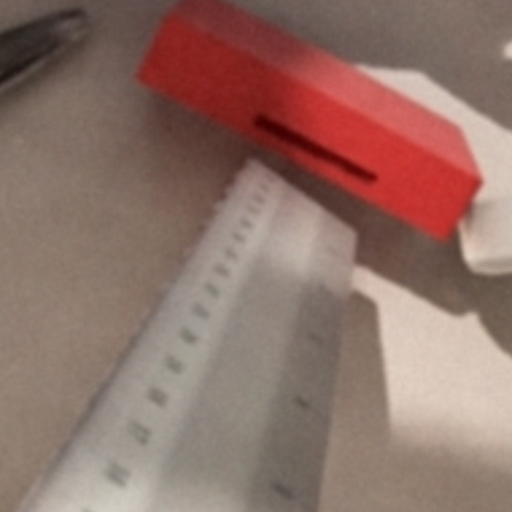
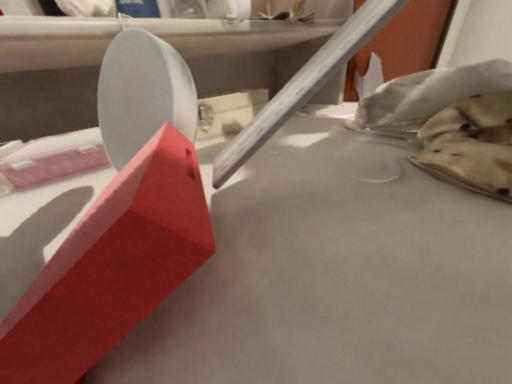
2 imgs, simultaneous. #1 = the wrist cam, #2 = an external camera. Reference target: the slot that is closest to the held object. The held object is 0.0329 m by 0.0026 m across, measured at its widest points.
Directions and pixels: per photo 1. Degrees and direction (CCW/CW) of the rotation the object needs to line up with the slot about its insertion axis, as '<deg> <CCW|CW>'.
7 CCW
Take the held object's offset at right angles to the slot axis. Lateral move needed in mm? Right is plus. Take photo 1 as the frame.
2 mm
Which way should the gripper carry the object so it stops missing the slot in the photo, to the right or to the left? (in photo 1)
It should carry it to the right.
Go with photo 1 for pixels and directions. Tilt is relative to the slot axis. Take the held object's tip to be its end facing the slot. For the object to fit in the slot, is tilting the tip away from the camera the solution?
No
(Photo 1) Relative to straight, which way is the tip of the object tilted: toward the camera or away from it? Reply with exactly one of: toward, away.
away
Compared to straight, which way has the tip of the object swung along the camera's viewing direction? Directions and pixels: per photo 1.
Away from the camera
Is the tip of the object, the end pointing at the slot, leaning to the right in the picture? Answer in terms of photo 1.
Yes
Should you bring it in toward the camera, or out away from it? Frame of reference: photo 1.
In toward the camera
